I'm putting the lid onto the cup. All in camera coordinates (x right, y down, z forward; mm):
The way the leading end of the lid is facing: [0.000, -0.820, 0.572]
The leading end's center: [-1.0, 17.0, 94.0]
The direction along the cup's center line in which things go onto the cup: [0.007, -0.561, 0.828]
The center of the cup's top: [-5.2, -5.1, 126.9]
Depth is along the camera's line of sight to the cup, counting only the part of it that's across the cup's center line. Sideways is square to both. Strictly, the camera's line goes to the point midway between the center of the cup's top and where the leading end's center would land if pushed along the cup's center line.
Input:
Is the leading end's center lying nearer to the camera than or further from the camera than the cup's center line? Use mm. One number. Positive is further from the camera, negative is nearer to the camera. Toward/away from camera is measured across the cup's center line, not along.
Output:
-0.4
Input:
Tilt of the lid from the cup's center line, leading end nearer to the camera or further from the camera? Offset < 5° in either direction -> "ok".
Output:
nearer
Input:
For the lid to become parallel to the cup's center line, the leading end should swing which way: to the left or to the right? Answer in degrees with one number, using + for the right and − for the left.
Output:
2
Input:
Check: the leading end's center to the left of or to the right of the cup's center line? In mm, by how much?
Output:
right, 4.5 mm
